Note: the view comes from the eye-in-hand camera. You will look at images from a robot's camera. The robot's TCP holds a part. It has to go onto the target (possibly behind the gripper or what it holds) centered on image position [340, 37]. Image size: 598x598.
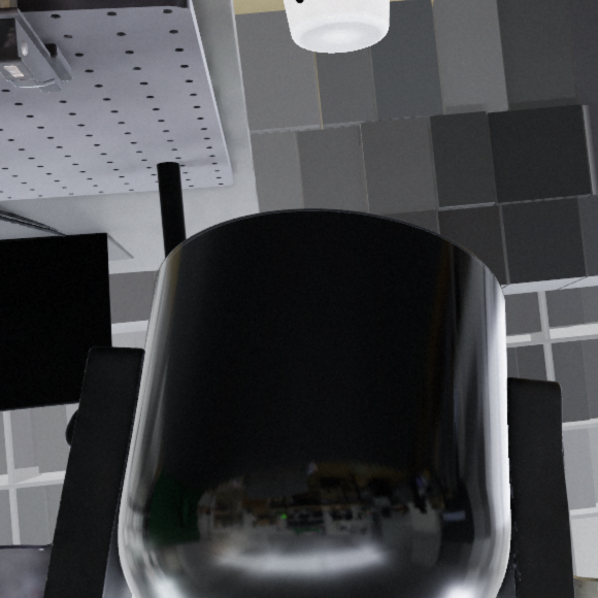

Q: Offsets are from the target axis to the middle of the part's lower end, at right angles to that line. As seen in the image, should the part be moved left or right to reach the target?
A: Right

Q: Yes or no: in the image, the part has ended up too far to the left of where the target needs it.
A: Yes

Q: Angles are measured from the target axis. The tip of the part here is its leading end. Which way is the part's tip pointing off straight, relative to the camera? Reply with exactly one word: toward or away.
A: away

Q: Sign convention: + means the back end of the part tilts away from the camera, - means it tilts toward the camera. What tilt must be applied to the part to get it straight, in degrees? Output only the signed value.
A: +26

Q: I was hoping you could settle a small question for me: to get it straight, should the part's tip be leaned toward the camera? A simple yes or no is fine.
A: Yes

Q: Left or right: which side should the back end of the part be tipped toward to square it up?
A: Right

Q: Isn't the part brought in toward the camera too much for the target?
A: No

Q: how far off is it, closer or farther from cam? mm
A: farther, 2.1 mm
